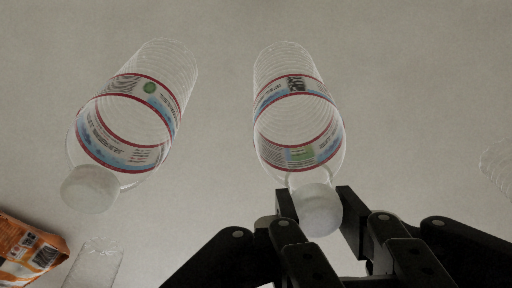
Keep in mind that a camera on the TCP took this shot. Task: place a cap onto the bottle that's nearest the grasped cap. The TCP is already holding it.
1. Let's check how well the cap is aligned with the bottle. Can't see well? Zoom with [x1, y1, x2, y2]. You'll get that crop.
[270, 160, 370, 260]
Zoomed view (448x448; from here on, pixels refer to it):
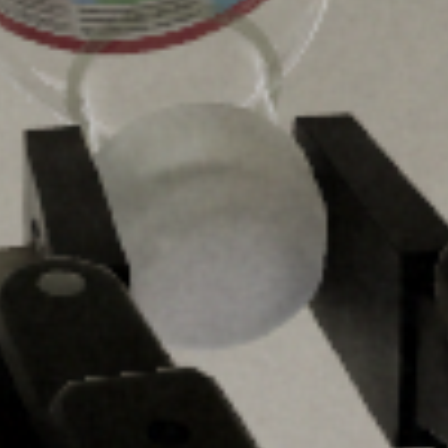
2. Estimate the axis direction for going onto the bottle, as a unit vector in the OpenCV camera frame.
[-0.02, -0.56, 0.83]
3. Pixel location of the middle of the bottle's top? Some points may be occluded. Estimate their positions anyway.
(186, 145)
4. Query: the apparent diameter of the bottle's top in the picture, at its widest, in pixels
186 px
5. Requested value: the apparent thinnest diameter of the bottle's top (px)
133 px
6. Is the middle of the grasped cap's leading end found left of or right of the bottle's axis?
left
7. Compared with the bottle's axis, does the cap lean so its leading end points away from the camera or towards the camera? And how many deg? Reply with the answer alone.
away, 8°
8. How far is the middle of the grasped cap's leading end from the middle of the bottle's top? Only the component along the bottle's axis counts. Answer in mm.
7.1 mm
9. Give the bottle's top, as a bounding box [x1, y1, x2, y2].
[94, 75, 279, 210]
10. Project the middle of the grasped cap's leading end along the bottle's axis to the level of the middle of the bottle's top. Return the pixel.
(181, 158)
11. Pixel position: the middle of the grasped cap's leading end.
(191, 200)
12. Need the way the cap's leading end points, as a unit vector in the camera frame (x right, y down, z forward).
[-0.04, -0.44, 0.90]
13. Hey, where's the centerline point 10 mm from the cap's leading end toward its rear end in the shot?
(209, 255)
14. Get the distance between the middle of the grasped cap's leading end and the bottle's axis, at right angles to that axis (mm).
2.2 mm
